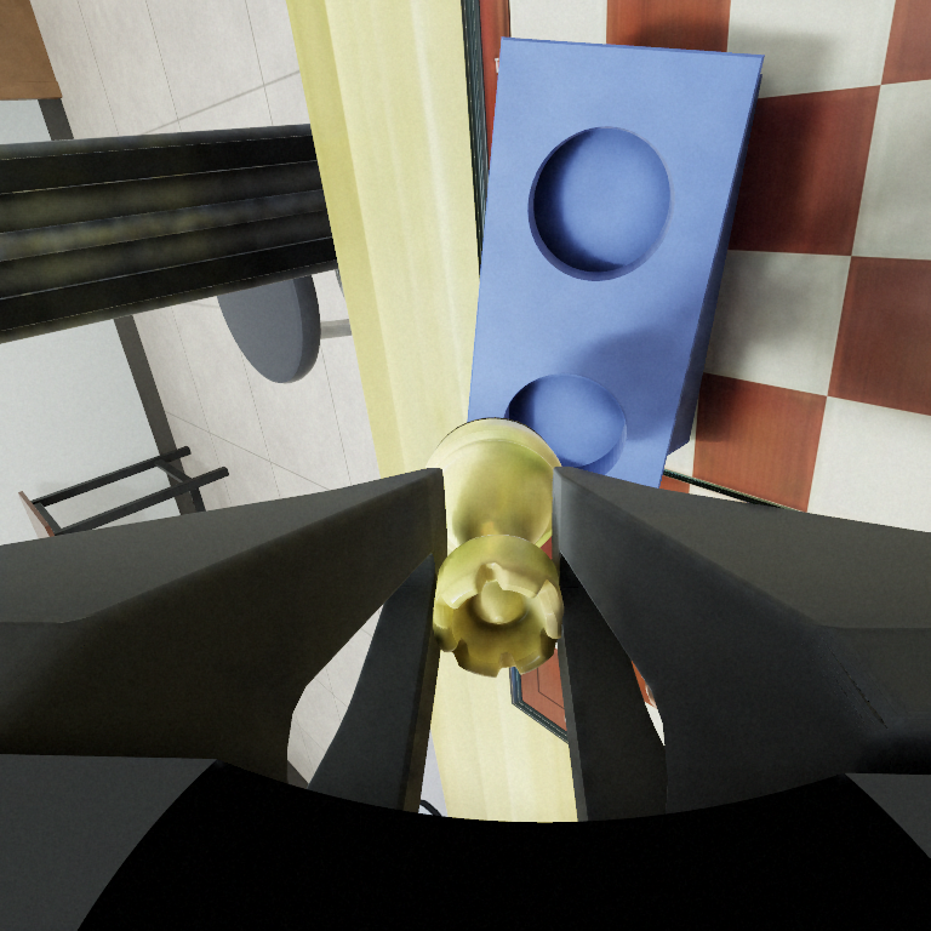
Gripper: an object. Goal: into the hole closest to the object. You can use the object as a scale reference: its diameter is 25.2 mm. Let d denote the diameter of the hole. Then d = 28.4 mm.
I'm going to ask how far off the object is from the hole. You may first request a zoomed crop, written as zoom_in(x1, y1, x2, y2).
zoom_in(310, 130, 860, 680)
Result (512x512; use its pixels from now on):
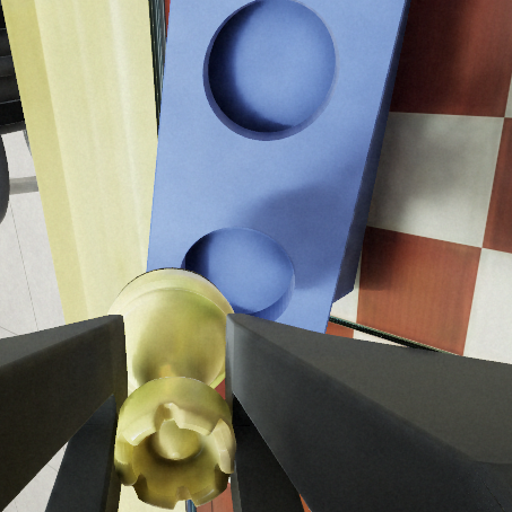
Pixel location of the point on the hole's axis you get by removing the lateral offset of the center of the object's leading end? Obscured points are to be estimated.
(224, 351)
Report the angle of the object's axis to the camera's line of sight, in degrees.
27
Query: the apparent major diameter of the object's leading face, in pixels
121
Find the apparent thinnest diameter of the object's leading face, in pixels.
107
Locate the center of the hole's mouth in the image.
(235, 282)
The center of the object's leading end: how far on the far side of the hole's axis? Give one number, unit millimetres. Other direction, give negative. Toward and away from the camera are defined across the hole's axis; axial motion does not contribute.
-3.2
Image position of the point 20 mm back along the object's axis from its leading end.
(172, 377)
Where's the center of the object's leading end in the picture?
(170, 322)
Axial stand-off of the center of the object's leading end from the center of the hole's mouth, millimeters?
35.9 mm
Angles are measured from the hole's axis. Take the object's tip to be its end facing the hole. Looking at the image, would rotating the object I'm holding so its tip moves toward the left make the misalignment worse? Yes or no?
Yes
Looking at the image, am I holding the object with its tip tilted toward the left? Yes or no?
Yes
